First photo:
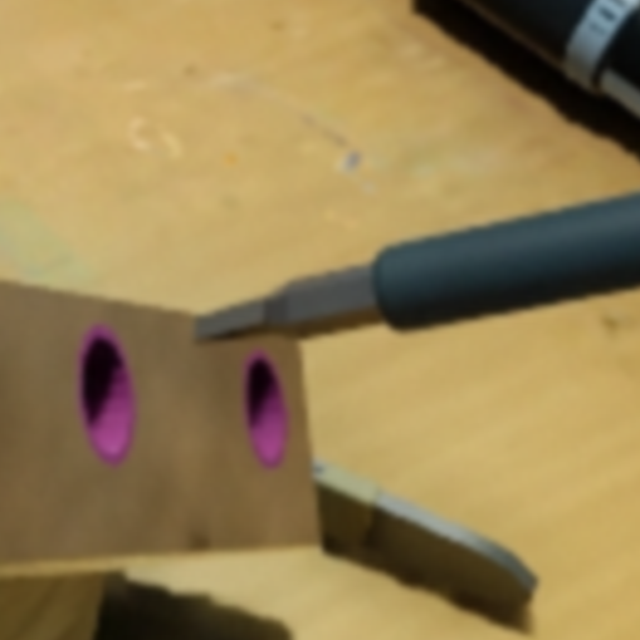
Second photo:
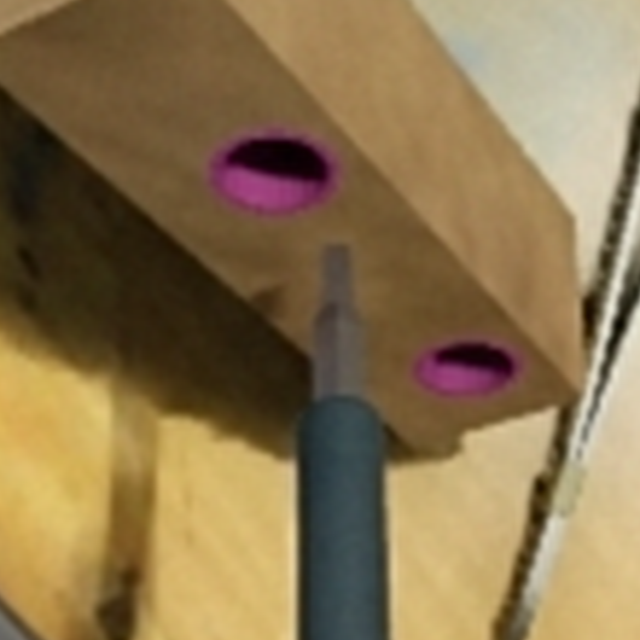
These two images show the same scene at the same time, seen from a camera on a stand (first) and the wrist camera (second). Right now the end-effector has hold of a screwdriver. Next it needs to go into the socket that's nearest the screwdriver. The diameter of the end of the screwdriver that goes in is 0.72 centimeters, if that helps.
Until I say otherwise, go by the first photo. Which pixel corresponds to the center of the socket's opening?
(106, 394)
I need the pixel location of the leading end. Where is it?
(195, 330)
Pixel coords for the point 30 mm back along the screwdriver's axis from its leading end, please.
(532, 261)
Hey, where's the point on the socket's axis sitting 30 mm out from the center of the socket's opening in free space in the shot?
(450, 348)
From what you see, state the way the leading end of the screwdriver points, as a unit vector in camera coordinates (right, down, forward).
[-0.90, 0.25, 0.37]
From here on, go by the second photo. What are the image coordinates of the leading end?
(336, 245)
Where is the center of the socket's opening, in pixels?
(274, 173)
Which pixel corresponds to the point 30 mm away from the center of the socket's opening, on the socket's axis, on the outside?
(271, 483)
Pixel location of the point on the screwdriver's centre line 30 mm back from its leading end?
(342, 553)
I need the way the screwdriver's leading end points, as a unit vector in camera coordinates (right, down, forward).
[-0.02, -0.90, 0.44]
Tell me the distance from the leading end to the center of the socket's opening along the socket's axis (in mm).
7.3 mm
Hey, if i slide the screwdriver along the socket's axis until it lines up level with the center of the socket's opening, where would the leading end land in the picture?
(336, 174)
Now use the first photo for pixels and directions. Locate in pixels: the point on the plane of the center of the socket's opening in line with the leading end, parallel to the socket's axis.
(115, 341)
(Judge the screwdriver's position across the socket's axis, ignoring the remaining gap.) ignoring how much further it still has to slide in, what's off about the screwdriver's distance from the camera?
it's too far
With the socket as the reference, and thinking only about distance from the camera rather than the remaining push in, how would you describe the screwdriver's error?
Further from the camera than the target
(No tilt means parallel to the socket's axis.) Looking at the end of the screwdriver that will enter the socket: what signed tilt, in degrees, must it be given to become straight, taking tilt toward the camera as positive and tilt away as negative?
3°
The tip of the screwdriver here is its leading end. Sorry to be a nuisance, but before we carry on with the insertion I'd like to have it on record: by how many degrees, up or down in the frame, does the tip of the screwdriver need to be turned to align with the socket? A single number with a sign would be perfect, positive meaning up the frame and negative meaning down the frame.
+3°
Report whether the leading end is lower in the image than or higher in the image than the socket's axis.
Higher
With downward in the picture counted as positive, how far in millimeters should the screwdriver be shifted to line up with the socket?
+4.2 mm
